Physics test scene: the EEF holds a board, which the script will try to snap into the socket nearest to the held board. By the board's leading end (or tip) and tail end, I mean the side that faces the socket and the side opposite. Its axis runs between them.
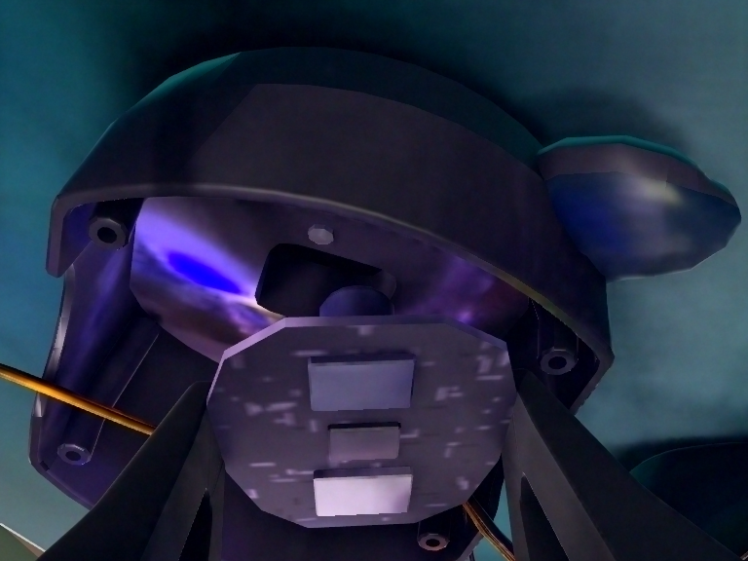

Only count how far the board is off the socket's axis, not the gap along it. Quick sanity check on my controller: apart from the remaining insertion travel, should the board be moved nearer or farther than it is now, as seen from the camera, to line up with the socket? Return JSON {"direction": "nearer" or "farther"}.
{"direction": "farther"}

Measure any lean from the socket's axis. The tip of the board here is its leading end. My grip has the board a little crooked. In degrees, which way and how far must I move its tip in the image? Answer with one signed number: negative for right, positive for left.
-11°

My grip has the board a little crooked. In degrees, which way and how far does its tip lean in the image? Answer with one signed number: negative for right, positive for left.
11°

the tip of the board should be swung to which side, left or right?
right

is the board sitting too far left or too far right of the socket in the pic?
too far right

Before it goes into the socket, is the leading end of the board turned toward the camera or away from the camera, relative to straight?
away

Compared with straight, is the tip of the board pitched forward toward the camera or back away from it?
The tip is pitched back away from the camera.

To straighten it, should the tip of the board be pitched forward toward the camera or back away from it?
The tip should be pitched forward toward the camera.
